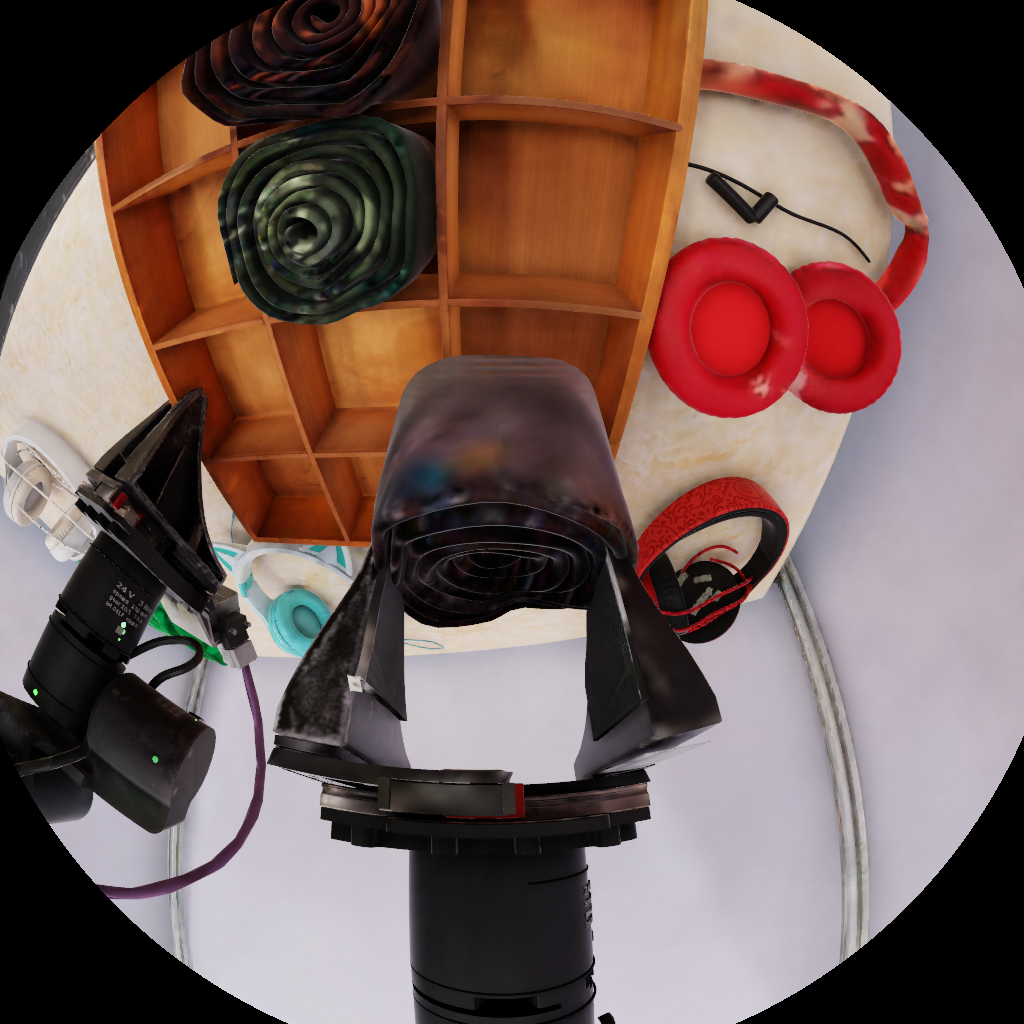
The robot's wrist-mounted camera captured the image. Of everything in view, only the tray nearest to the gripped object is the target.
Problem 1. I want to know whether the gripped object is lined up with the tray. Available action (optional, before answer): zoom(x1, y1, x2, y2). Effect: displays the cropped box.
zoom(290, 130, 820, 660)
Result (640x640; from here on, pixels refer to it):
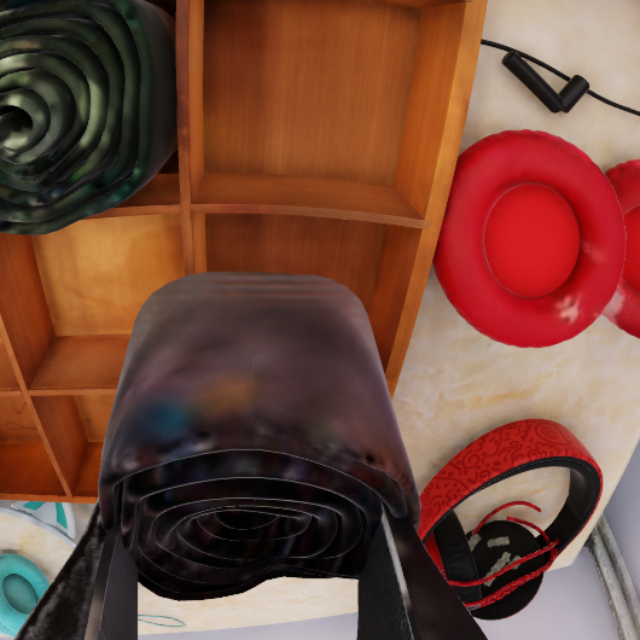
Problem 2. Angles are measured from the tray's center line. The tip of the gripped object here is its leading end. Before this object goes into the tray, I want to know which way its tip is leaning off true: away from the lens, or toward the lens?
Toward the lens
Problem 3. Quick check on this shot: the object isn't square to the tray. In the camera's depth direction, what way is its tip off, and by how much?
Toward the camera, 5°
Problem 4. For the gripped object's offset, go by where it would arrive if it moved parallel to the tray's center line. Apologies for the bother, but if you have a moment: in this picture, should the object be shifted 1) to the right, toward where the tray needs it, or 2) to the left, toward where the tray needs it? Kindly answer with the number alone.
1
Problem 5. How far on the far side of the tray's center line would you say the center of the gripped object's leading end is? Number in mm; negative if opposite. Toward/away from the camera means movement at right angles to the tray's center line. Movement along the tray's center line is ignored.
6.0
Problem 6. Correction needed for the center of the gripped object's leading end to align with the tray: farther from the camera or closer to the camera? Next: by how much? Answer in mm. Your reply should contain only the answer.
6.0 mm closer
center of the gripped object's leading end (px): [250, 368]
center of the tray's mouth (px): [300, 313]
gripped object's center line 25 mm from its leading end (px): [251, 422]
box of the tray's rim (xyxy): [191, 212, 423, 394]
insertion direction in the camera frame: [-0.03, -0.76, 0.65]
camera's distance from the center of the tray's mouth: 18.4 cm
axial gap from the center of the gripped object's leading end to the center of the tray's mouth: 25.2 mm
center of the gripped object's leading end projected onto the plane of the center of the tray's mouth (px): [250, 329]
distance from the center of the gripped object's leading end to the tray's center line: 20.9 mm
